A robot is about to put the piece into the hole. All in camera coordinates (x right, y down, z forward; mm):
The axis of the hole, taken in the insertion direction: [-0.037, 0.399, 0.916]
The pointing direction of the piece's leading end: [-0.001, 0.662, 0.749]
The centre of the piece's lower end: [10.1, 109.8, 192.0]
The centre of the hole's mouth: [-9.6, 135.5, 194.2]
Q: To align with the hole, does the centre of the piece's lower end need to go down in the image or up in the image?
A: Down
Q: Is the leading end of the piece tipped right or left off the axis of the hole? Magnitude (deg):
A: Right, 2.0°
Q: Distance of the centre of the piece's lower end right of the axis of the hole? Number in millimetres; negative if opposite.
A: 19.2
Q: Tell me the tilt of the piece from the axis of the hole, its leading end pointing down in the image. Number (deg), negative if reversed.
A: 17.9
